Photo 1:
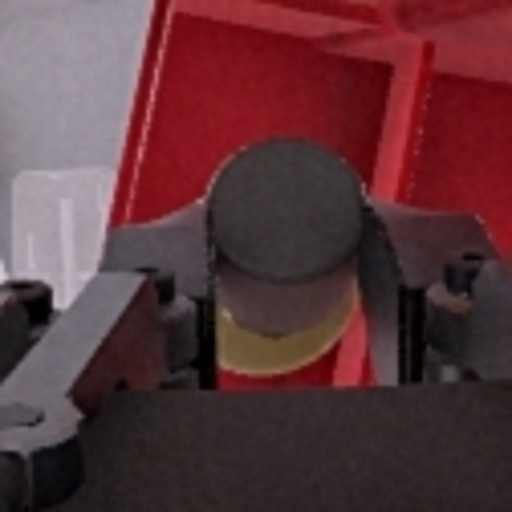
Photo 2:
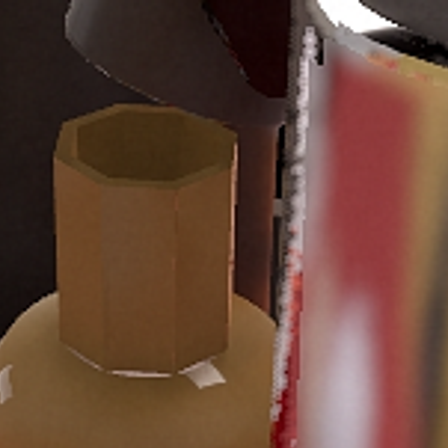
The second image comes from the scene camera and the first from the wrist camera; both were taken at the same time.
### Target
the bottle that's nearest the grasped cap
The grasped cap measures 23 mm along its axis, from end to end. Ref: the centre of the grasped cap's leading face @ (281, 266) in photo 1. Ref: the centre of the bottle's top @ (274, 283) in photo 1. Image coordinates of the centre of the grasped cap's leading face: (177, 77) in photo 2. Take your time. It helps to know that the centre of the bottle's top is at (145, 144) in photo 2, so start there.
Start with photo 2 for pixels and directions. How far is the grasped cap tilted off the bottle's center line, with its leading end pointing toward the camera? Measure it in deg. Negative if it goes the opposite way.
9

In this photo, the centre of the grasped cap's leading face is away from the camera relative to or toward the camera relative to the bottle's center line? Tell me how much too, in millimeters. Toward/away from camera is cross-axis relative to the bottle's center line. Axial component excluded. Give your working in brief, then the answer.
Leading end at (177, 77), bottle at (145, 144)
Gap along the axis ≈ 6.7 mm
Pushed straight on, it lands at (176, 144)
Its miss has a component of 1.3 px away from the camera
Scale that way ≈ 5.02 px/mm
Offset = 1.3 / 5.02 = 0.3 mm
=> away, 0.3 mm

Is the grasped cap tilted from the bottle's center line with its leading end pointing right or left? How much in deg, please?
left, 20°
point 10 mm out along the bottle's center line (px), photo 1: (279, 286)
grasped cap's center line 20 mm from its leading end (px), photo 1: (286, 215)
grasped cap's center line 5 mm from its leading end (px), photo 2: (196, 25)
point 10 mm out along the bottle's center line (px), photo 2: (145, 43)
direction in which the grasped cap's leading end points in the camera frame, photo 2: [-0.38, 0.82, 0.43]
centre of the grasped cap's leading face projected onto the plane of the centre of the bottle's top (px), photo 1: (278, 265)
